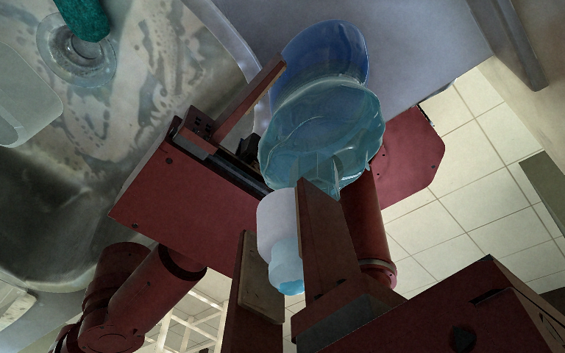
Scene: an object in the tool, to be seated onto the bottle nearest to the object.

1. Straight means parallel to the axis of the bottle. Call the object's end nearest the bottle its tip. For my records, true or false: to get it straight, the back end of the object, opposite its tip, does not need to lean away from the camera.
False
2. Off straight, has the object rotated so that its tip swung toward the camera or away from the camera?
Away from the camera
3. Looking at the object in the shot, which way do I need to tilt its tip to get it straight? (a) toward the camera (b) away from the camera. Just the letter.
a
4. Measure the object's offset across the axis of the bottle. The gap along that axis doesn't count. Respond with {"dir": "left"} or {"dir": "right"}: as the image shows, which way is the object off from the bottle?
{"dir": "left"}
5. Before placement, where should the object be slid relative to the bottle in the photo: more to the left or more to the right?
It should be slid more to the right.
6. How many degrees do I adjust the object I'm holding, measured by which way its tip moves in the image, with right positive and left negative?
7°
